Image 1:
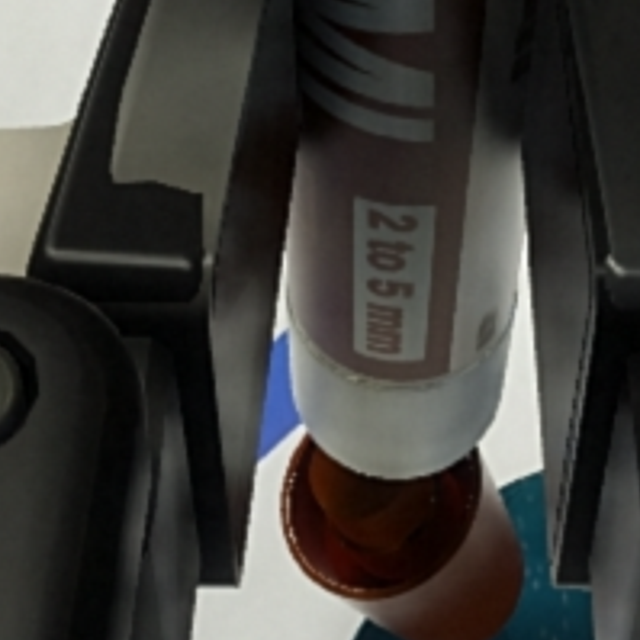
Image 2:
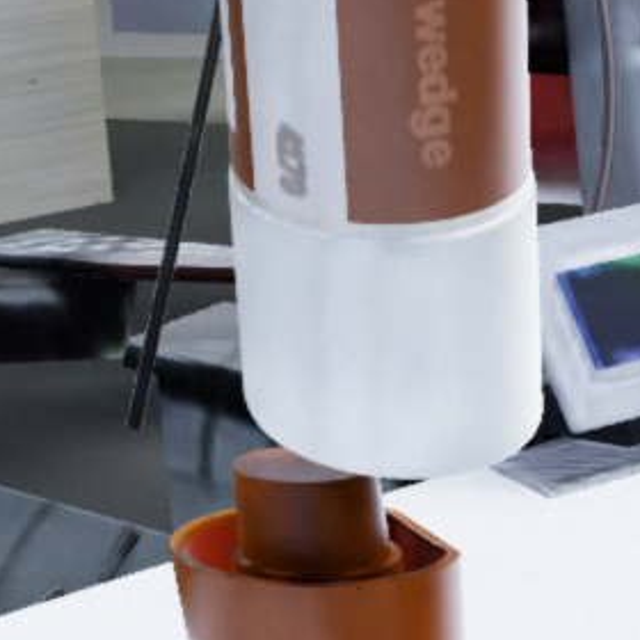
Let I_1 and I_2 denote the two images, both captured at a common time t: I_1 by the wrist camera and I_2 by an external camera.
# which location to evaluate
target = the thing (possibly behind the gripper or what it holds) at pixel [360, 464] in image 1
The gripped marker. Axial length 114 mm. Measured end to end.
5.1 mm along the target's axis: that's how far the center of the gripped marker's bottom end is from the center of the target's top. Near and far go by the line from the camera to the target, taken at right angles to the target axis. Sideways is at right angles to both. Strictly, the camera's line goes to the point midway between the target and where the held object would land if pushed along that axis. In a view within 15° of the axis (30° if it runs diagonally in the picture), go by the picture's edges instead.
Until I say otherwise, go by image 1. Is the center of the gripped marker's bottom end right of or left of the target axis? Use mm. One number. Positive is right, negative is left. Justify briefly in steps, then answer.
Bottom at (397, 374), target at (360, 464)
Gap along the axis ≈ 5.1 mm
Pushed straight on, it lands at (415, 400)
Its miss has a component of 55.3 px right
Scale that way ≈ 11.14 px/mm
Offset = 55.3 / 11.14 = 5.0 mm
=> 5.0

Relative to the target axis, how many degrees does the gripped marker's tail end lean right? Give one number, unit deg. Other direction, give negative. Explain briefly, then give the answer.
Bottom at (397, 374)
30 mm back along its center line: (406, 182)
If it were straight, that would be at (265, 191)
The difference has a component of 135.1 px right
At about 13.63 px/mm, that's 135.1 / 13.63 = 9.9 mm
Its tail end leans asin(9.9 / 30) = 19° that way, so its bottom points left
=> 19

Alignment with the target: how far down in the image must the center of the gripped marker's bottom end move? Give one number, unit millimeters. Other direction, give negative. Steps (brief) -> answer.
Bottom at (397, 374), target at (360, 464)
Gap along the axis ≈ 5.1 mm
Pushed straight on, it lands at (415, 400)
Its miss has a component of 57.0 px up in the image
Scale that way ≈ 11.36 px/mm
Offset = 57.0 / 11.36 = 5.0 mm
=> 5.0

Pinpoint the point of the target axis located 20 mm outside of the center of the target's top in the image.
(273, 361)

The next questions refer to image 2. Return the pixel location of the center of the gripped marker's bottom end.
(389, 400)

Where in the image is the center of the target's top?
(303, 463)

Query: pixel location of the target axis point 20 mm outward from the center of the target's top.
(267, 166)

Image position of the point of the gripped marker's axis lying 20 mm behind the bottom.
(374, 120)

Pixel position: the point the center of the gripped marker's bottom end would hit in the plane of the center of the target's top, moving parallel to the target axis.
(399, 479)

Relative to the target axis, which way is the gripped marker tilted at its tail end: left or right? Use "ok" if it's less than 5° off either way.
ok

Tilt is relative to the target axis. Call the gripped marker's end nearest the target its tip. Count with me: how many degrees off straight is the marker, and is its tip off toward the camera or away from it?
19 degrees, away from the camera.
